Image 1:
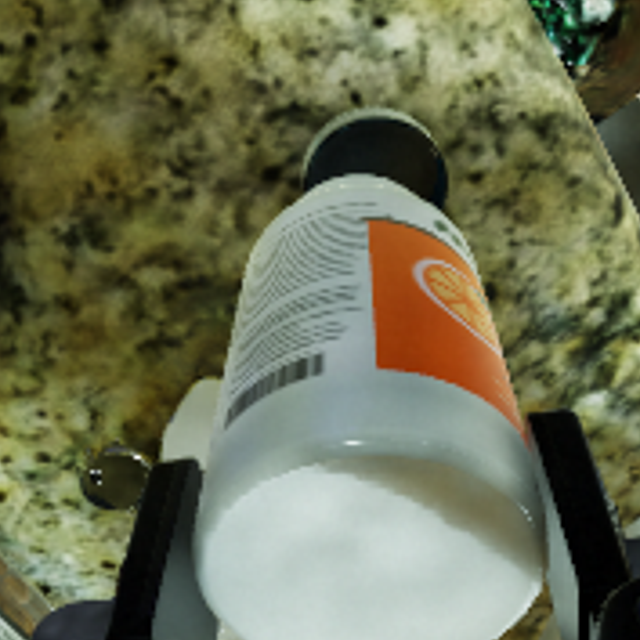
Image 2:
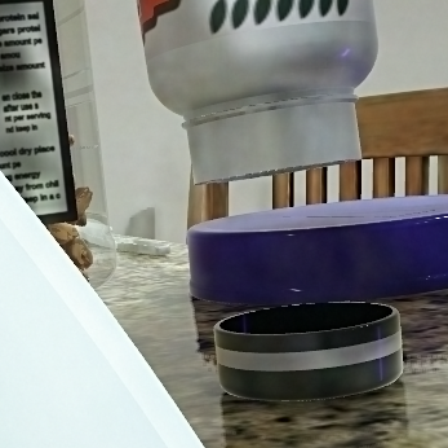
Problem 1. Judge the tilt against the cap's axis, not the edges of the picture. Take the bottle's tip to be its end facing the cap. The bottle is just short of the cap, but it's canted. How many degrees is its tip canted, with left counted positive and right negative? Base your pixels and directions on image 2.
-2.7°

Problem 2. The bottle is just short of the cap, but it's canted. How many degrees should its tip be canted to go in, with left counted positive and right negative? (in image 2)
+2.7°

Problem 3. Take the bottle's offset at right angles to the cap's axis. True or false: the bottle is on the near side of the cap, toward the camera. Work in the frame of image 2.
False

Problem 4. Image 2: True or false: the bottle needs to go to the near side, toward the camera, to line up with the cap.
True

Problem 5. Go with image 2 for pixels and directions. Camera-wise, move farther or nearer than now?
Nearer

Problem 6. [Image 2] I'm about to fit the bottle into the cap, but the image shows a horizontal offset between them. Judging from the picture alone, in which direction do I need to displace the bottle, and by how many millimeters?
Right, 3.2 mm.

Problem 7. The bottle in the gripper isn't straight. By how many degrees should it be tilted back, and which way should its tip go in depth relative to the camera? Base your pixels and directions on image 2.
4.0°, tip away from the camera

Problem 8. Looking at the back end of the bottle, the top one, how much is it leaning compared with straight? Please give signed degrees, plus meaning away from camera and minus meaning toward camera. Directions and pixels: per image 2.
+4.0°
